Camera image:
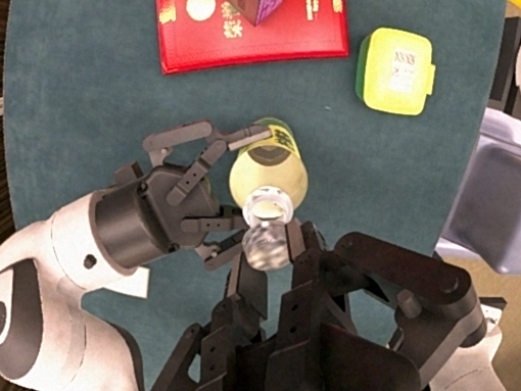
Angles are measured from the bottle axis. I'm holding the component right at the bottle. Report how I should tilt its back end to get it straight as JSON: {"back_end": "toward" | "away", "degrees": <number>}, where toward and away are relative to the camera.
{"back_end": "toward", "degrees": 19}
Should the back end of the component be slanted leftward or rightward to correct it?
It should be slanted leftward.
